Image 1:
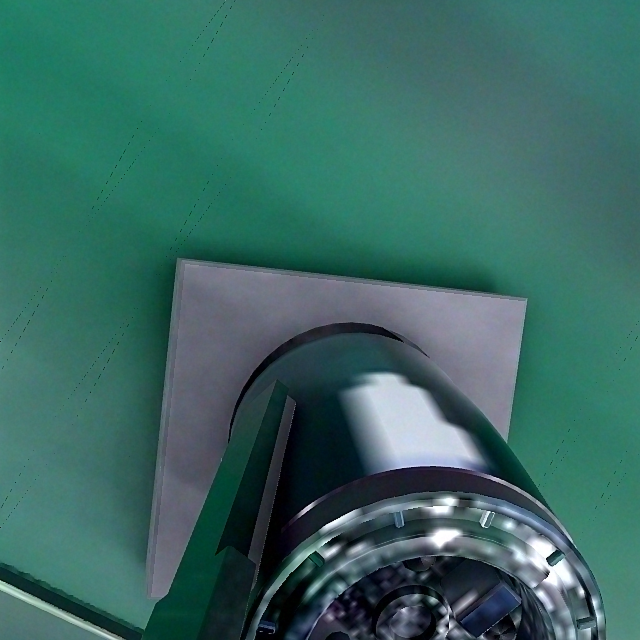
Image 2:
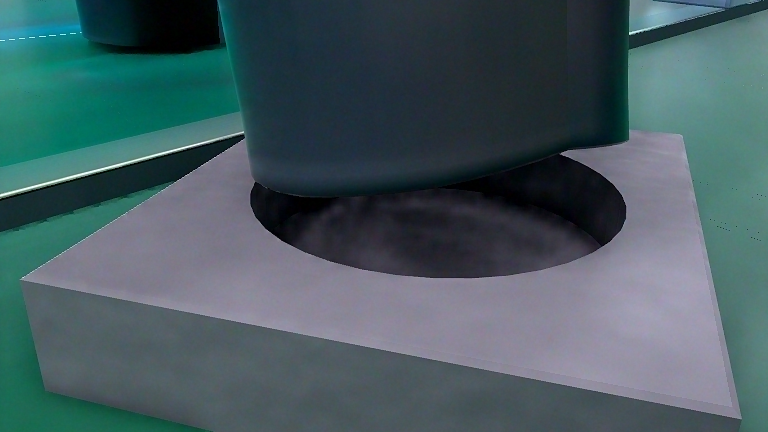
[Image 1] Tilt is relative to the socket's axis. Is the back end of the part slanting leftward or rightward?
It slants leftward.

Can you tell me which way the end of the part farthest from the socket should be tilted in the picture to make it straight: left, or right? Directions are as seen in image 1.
Right

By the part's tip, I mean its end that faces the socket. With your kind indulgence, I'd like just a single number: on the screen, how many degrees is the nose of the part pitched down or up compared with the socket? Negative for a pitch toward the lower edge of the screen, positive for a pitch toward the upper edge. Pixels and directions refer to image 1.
+8.5°

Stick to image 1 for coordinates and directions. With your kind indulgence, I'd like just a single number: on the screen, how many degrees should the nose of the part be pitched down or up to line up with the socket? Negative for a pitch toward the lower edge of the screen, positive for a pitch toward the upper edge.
-8.5°

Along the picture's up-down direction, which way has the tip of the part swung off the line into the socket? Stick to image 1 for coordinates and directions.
Upward

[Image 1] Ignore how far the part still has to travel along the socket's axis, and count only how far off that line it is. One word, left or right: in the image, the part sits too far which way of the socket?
left

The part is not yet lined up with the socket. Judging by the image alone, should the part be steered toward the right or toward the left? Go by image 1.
Toward the right

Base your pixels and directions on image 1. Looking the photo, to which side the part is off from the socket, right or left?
Left
